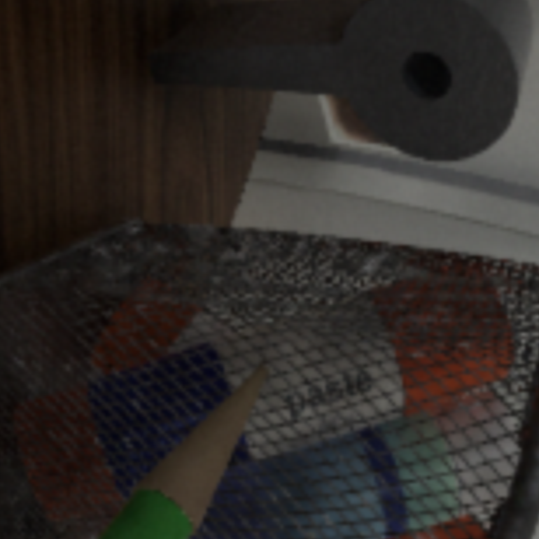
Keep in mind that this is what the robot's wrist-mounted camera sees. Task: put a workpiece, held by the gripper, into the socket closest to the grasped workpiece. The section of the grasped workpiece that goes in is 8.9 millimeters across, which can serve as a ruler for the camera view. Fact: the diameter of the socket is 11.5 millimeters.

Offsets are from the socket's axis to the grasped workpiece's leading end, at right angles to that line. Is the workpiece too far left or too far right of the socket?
right

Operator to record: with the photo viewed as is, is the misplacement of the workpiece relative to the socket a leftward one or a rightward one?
Rightward

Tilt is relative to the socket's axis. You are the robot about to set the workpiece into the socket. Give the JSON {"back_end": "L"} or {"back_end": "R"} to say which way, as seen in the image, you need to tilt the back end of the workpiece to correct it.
{"back_end": "R"}

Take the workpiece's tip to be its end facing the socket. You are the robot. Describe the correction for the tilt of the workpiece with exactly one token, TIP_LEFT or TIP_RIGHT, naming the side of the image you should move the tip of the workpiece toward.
TIP_LEFT

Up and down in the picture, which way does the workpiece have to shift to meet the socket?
Up

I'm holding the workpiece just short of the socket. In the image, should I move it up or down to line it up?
up

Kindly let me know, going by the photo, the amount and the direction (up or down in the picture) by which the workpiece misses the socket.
Down, 2 mm

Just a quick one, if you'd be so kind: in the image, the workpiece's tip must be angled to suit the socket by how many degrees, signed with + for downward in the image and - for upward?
+12°

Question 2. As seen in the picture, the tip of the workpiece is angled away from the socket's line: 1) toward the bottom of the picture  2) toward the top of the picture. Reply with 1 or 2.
2
